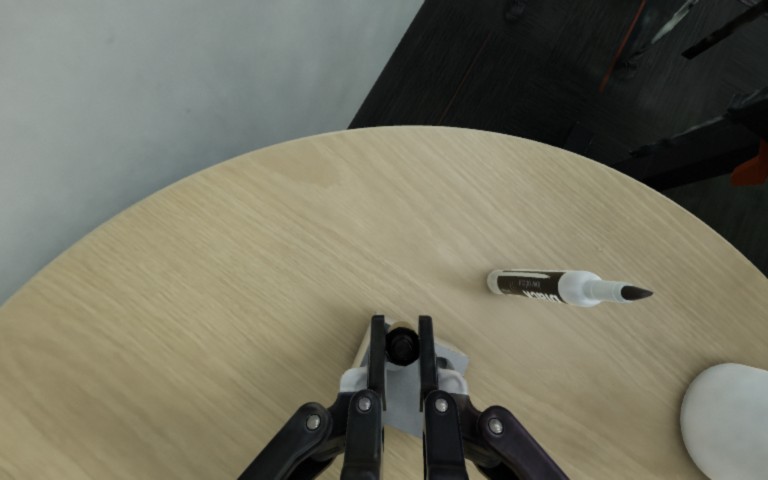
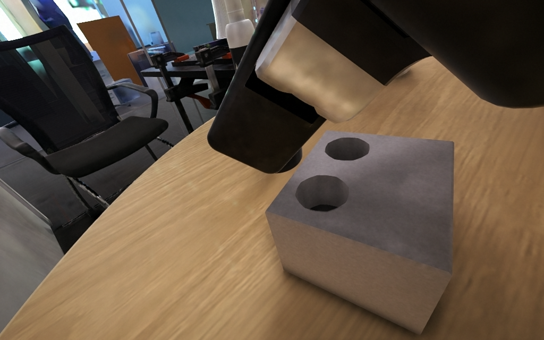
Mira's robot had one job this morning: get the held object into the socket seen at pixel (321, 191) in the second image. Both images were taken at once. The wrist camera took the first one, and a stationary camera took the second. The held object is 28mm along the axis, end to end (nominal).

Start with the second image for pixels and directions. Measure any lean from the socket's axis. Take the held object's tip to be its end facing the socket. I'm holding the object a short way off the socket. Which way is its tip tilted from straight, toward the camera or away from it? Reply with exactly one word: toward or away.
away
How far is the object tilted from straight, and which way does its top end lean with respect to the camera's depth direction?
7.4 degrees, top end toward the camera
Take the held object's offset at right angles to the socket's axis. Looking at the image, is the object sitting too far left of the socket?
Yes
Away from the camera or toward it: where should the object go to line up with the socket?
Toward it
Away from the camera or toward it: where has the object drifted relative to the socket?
Away from it
